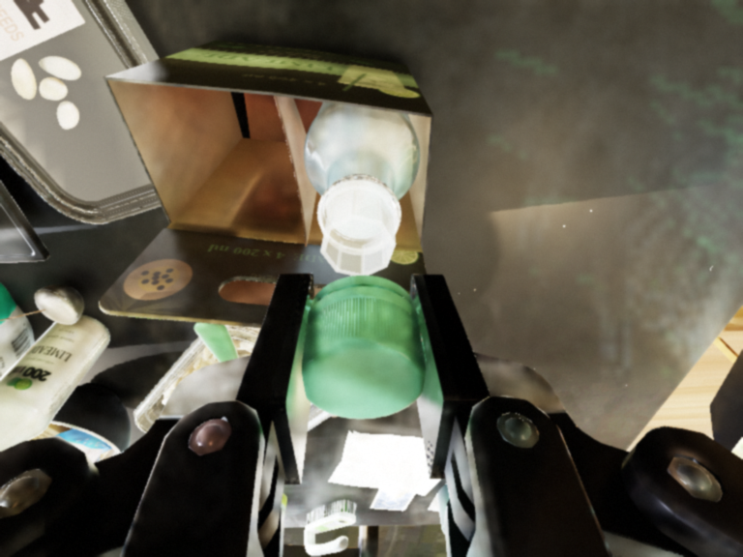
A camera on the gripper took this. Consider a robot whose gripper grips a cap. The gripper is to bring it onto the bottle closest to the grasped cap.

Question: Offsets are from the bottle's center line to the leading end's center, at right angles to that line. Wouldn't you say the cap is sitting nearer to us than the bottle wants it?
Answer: No

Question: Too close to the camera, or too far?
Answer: Too far.

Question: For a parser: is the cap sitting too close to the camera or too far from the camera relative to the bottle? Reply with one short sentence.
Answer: It is too far from the camera.

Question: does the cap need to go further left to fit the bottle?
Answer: yes

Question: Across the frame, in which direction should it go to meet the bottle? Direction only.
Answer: left
